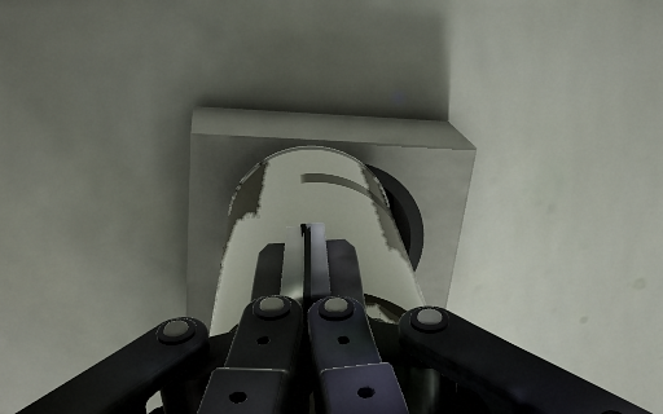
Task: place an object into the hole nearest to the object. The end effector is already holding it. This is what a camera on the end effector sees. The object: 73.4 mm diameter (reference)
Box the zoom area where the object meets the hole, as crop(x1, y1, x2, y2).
crop(120, 10, 470, 360)
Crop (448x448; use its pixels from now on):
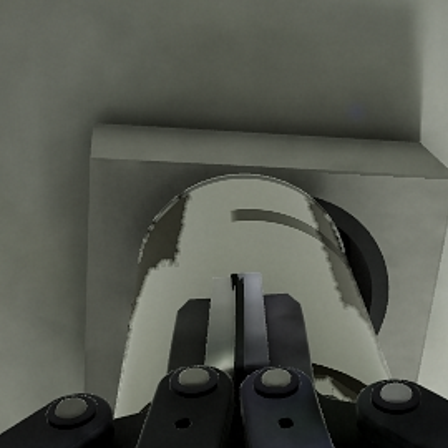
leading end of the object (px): (242, 273)
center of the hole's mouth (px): (276, 302)
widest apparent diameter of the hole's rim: 196 px
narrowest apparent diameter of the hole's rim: 172 px
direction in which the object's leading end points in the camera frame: [-0.07, -0.39, 0.92]
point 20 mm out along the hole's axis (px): (285, 326)
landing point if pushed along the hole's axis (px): (236, 251)
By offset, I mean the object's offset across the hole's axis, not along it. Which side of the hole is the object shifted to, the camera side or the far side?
The camera side, 25.7 mm.
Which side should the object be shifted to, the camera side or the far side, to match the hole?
The far side, 25.7 mm.
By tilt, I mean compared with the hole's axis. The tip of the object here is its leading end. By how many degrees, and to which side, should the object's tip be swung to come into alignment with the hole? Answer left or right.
5 degrees, left
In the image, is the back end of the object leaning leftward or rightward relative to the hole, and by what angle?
Leftward, 5°
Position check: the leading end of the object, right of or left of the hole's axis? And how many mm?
left, 8.6 mm
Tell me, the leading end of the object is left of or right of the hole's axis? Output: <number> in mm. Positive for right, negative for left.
-8.6
